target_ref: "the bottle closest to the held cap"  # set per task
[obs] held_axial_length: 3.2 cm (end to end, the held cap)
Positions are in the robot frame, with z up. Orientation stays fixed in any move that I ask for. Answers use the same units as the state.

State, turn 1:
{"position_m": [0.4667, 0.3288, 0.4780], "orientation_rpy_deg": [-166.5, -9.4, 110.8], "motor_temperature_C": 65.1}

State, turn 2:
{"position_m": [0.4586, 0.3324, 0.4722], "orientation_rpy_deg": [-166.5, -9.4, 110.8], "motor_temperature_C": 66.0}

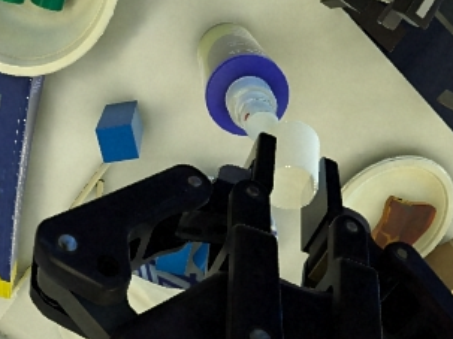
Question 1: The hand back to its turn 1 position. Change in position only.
[0.0081, -0.0036, 0.0058]
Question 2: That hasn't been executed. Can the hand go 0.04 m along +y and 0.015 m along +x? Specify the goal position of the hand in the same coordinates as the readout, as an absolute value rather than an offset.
[0.4736, 0.3724, 0.4722]
